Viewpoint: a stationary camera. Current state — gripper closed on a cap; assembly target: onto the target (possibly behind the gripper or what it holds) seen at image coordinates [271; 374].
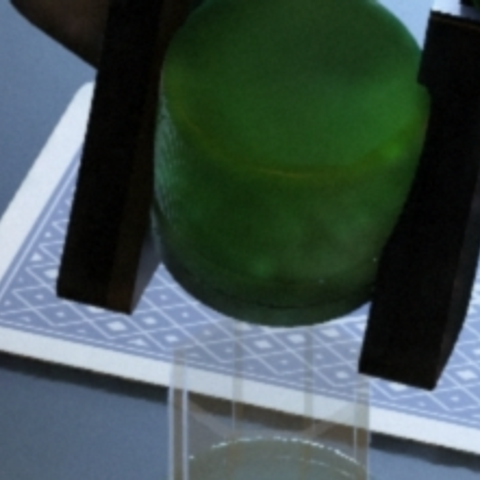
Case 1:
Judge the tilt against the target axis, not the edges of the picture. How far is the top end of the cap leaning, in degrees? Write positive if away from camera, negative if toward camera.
-15°
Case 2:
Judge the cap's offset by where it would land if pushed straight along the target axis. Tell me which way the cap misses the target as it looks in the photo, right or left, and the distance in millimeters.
Right, 0.8 millimeters
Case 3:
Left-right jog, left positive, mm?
0.8 mm
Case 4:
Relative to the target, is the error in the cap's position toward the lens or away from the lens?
Away from the lens
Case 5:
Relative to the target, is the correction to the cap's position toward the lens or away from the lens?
Toward the lens
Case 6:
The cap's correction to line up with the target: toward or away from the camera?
Toward
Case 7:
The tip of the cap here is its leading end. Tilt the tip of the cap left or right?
Right
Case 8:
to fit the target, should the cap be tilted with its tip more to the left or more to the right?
right
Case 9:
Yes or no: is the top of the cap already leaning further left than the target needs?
no
